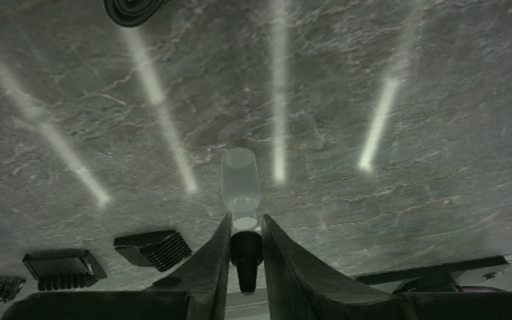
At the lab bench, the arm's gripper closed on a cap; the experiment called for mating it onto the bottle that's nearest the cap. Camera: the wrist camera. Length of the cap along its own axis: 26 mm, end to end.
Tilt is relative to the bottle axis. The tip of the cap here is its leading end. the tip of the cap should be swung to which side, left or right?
left

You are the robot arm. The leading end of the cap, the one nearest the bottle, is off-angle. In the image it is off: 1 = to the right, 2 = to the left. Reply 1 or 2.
1

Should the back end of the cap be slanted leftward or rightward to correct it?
It should be slanted rightward.

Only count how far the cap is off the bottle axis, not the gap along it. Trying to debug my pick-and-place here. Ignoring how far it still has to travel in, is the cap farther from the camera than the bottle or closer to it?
Farther

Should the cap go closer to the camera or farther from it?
Closer

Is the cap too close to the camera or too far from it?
Too far
